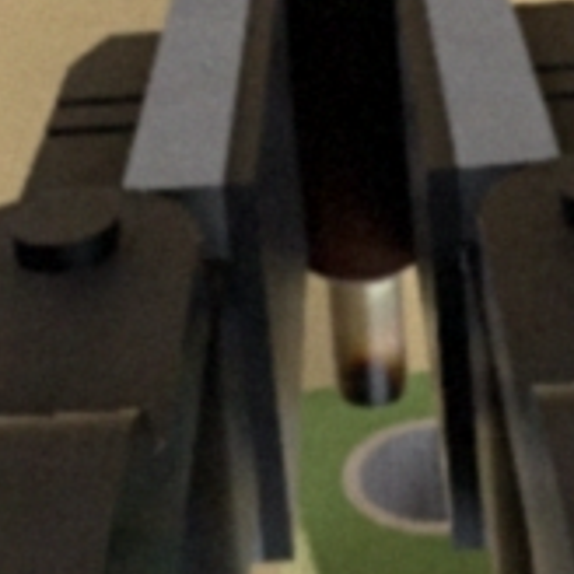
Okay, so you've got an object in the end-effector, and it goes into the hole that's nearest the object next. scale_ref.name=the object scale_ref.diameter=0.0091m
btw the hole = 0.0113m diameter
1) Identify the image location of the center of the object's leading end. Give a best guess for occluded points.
[372, 388]
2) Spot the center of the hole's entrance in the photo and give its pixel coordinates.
[436, 473]
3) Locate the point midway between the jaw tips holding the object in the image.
[346, 123]
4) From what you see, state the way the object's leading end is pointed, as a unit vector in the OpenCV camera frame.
[0.09, 0.95, 0.30]
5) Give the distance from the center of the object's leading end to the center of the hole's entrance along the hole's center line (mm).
6 mm
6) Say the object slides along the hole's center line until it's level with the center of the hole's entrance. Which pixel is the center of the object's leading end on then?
[378, 461]
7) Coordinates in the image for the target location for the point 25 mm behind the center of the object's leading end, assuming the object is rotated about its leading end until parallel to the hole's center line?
[345, 71]
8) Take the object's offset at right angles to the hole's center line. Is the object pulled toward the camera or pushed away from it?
pushed
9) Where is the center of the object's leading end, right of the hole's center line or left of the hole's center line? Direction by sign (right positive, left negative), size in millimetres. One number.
-4
